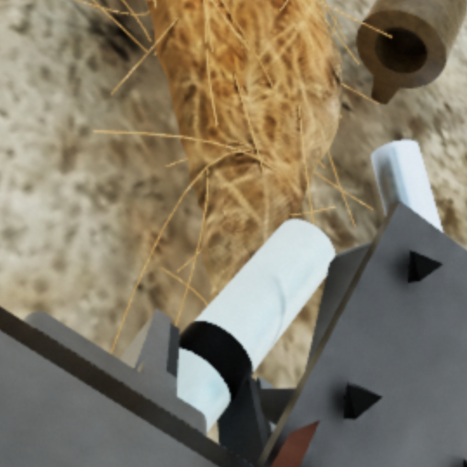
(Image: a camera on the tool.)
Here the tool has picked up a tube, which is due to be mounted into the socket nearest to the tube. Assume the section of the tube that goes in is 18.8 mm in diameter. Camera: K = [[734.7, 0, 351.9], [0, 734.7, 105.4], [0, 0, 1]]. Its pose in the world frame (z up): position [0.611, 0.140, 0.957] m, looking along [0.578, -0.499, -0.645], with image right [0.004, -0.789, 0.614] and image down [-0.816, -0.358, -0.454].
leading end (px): (307, 245)
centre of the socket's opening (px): (400, 50)
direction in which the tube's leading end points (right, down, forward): [0.46, -0.47, 0.76]
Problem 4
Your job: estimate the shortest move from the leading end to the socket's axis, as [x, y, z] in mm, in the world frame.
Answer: [0.8, 1.8, 0.0]
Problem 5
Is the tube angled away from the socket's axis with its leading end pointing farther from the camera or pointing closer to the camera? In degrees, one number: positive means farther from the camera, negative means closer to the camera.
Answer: 4
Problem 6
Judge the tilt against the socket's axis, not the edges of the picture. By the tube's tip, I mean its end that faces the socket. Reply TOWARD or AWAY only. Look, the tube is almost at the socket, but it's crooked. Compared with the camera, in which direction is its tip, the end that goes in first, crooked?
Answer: AWAY
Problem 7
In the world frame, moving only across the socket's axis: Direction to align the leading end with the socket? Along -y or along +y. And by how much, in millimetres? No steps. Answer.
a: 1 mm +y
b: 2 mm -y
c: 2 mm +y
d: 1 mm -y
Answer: c
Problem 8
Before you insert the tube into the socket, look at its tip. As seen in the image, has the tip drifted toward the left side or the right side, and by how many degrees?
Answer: The right side, 10 degrees
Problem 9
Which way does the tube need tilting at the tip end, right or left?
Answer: Left
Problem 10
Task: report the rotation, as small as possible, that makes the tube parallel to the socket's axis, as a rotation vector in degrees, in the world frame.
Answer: [0, 0, 11]
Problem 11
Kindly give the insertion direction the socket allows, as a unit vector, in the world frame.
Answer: [0.91, -0.41, 0.00]
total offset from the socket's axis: 2 mm
